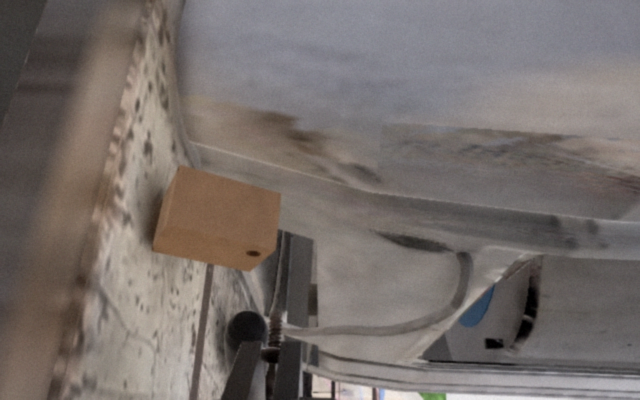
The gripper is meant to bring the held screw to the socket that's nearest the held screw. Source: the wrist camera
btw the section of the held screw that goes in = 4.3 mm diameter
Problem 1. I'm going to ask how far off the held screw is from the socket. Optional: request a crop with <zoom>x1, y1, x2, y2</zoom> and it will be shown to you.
<zoom>220, 220, 390, 390</zoom>
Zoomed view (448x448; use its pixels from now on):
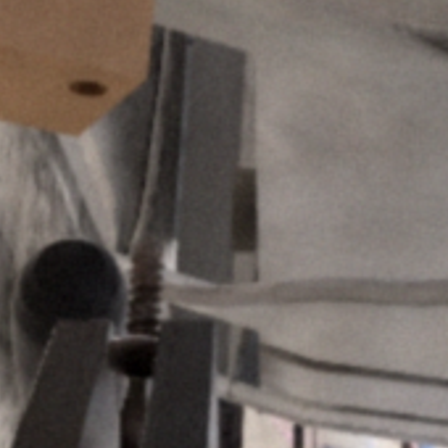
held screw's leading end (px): [149, 238]
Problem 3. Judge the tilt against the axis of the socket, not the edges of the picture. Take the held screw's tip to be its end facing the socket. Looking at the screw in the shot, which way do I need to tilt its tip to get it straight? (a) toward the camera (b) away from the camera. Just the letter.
a
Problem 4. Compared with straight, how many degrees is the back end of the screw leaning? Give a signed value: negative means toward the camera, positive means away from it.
-8°
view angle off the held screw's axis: 67 deg
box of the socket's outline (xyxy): [67, 81, 107, 96]
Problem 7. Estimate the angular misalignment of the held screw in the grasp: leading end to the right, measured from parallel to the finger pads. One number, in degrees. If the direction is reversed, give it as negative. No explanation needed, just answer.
1
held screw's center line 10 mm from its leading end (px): [143, 315]
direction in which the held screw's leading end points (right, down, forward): [0.02, -0.80, 0.60]
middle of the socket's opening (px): [87, 88]
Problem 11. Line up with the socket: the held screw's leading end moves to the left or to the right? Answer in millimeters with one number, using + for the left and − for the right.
10
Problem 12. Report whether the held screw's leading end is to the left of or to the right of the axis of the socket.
right
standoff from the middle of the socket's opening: 19 mm
